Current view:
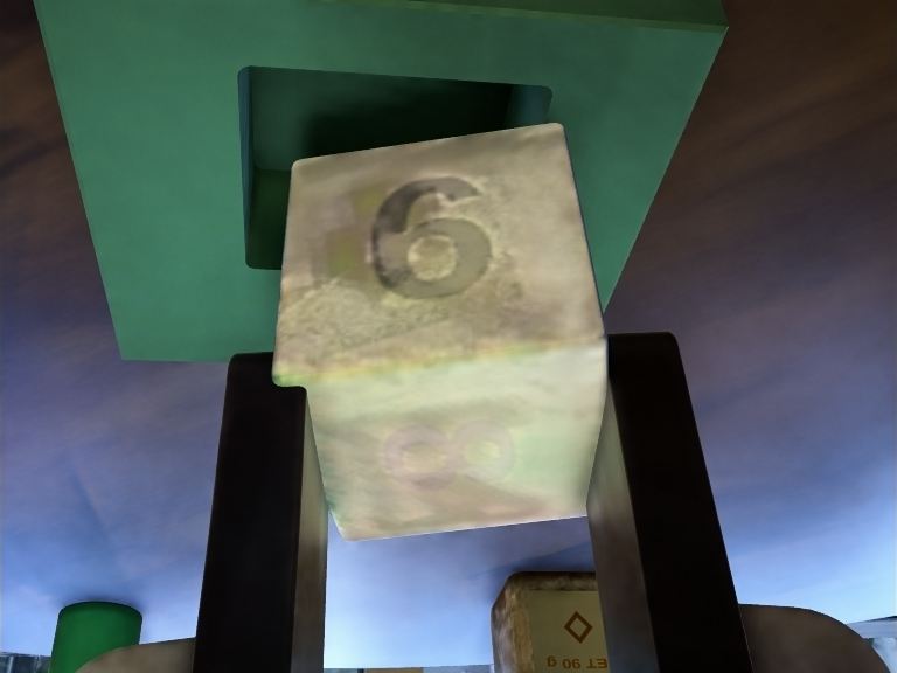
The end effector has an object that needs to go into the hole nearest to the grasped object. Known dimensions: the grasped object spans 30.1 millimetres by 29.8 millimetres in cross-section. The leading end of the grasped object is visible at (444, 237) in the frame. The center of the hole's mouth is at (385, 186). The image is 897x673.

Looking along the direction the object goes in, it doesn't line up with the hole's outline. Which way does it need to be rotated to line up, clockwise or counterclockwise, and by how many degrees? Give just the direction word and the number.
clockwise 16

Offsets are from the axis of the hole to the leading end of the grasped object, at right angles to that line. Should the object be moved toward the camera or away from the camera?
away from the camera

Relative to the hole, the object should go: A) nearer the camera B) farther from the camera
B

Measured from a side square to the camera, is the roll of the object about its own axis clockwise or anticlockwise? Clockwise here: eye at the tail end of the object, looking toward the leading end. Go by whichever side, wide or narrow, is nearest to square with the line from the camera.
Anticlockwise

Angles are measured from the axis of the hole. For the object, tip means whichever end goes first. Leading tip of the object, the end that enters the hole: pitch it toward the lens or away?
Toward the lens

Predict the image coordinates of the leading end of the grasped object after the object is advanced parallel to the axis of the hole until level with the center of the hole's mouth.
(441, 178)

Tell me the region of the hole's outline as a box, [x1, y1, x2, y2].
[234, 64, 554, 279]

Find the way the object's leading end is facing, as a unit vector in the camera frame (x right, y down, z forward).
[-0.04, -0.75, 0.66]

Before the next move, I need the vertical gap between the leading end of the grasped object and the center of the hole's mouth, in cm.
0.94 cm

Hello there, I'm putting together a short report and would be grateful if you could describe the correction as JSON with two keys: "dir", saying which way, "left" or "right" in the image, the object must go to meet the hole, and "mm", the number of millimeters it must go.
{"dir": "left", "mm": 6.9}

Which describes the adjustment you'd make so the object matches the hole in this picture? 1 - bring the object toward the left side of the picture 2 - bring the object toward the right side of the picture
1

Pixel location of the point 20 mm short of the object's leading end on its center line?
(451, 367)

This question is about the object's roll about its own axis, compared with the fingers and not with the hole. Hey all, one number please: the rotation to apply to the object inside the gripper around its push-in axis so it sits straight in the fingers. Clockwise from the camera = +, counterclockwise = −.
8°

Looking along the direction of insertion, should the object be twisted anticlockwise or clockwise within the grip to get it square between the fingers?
clockwise

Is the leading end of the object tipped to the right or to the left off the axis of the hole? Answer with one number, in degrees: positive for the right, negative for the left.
1

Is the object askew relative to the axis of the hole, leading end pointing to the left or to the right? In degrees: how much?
Right, 1 degree
